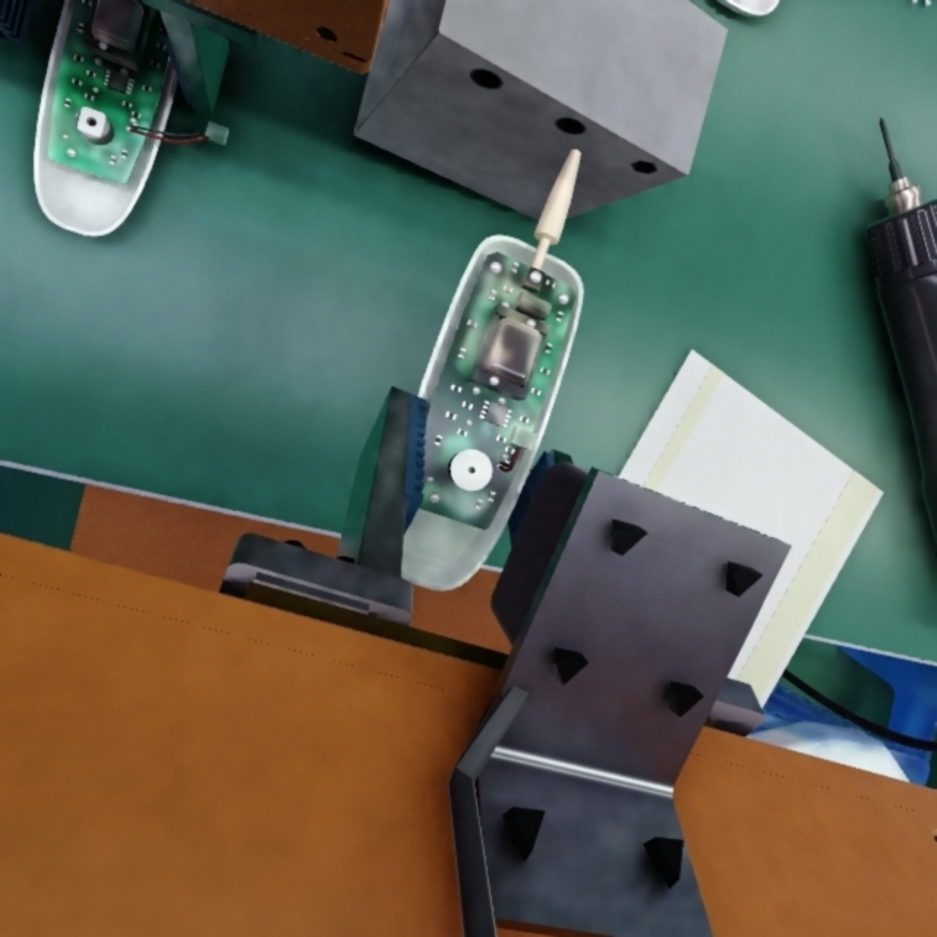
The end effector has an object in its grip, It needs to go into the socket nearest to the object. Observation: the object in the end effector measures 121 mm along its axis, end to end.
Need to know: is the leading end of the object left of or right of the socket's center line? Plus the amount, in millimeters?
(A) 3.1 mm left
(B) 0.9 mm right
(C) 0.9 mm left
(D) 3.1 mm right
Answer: D
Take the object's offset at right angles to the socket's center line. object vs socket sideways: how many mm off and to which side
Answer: 3.1 mm, right
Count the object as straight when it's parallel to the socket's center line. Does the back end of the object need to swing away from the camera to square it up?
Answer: Yes
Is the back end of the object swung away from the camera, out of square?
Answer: No
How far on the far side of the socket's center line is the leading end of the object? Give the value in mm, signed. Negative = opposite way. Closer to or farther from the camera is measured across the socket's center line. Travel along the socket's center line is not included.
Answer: -5.6
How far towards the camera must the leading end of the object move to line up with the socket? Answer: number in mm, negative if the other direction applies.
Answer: -5.6
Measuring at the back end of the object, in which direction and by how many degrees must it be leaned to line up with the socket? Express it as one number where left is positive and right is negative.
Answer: -4°
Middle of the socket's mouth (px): (570, 126)
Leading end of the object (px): (575, 152)
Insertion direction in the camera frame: [0.25, -0.97, -0.04]
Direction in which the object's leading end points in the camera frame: [0.33, -0.94, 0.04]
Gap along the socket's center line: 9.1 mm
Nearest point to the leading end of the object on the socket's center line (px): (562, 159)
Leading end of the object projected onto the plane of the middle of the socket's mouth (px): (584, 118)
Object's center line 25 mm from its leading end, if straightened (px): (551, 245)
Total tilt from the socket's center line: 6°
